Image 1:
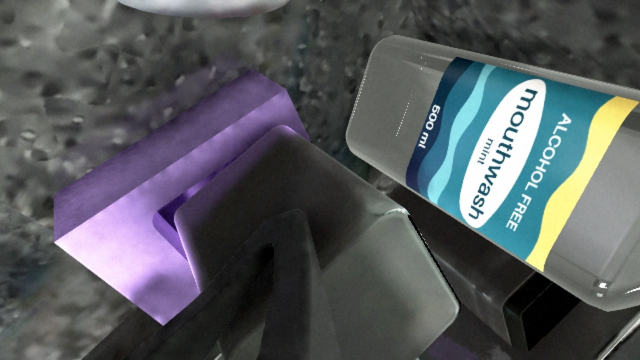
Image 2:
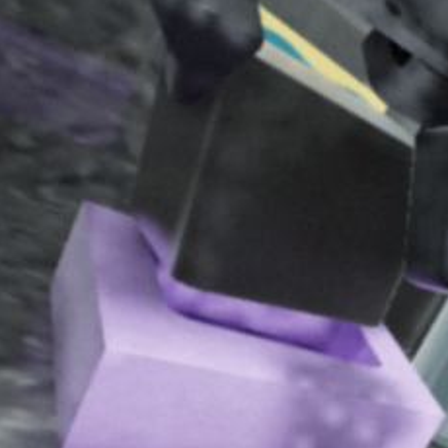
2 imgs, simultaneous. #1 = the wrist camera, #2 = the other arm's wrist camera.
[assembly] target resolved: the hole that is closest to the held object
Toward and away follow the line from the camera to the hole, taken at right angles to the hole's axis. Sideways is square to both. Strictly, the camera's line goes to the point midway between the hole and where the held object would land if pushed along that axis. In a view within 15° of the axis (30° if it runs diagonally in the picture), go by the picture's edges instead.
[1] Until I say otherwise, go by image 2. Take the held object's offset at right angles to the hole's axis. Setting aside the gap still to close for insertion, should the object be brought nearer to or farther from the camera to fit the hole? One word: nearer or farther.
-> nearer

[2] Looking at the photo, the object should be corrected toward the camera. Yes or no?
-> Yes

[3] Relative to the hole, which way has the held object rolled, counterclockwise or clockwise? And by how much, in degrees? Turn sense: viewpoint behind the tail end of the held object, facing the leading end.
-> Counterclockwise, 7°

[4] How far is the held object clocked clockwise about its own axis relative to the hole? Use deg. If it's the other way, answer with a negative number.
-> -7

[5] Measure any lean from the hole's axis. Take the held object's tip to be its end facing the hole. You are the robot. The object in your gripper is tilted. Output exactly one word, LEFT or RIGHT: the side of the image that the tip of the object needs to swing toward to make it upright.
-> LEFT

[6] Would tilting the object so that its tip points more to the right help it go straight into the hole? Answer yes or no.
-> no

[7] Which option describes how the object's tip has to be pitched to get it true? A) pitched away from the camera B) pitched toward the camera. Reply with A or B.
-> B

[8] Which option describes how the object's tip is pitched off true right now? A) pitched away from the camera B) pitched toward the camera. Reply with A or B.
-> A

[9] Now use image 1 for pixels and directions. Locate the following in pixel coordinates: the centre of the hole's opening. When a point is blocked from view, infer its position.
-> (245, 221)

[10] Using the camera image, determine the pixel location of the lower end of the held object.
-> (269, 213)

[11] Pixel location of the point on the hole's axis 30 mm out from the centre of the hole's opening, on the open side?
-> (269, 256)

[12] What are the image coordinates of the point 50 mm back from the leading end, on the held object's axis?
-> (315, 271)

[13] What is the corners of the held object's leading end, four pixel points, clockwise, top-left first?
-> (166, 217), (283, 118), (350, 210), (257, 293)

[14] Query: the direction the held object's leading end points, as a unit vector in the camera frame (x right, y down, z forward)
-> [-0.46, -0.38, 0.80]

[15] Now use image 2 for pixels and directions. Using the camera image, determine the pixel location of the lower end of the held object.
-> (268, 273)

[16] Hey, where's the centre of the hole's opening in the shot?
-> (276, 308)

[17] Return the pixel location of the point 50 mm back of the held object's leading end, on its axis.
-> (303, 170)

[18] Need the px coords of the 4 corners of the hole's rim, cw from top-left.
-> (146, 235), (345, 305), (386, 370), (168, 314)

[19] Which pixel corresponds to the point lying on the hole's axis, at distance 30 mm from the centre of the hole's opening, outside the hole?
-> (304, 252)

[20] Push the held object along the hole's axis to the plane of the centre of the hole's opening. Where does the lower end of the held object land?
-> (258, 292)

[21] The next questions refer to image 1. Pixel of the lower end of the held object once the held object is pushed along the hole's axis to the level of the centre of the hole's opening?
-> (261, 203)

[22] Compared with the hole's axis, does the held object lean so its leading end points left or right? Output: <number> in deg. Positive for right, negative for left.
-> 0

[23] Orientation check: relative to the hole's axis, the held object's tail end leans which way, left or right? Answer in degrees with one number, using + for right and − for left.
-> 0
